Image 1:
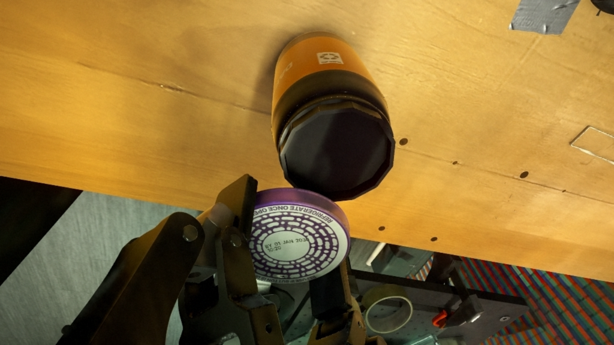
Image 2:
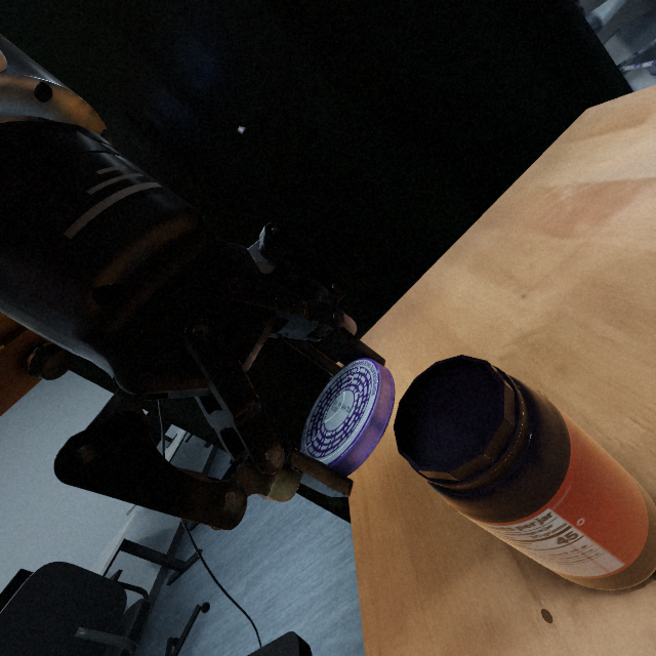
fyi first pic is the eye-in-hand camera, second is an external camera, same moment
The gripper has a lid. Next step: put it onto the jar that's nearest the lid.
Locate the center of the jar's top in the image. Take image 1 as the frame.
(338, 160)
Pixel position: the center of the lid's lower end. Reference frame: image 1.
(286, 234)
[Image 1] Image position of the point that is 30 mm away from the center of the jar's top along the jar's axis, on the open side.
(347, 200)
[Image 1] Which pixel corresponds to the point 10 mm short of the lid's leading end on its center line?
(286, 249)
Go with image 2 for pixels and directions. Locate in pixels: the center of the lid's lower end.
(350, 417)
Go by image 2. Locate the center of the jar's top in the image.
(441, 407)
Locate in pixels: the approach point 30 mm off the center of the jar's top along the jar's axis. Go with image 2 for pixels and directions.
(396, 373)
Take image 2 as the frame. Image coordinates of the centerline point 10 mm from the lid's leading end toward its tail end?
(336, 408)
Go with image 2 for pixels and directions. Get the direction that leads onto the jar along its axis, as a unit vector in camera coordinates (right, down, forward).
[0.76, 0.58, 0.28]
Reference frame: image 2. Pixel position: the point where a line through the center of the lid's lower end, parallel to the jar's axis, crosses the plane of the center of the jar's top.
(374, 433)
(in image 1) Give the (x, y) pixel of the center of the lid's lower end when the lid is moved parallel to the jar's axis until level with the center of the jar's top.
(286, 209)
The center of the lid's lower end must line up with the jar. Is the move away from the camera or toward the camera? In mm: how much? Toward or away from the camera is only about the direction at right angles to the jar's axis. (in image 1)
Toward, 30.9 mm
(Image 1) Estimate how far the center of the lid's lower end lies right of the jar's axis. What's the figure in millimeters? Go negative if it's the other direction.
-30.9
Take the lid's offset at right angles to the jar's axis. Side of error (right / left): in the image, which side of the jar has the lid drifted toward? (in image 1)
Left
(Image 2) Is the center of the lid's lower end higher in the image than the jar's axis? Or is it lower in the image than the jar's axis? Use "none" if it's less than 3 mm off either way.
Lower
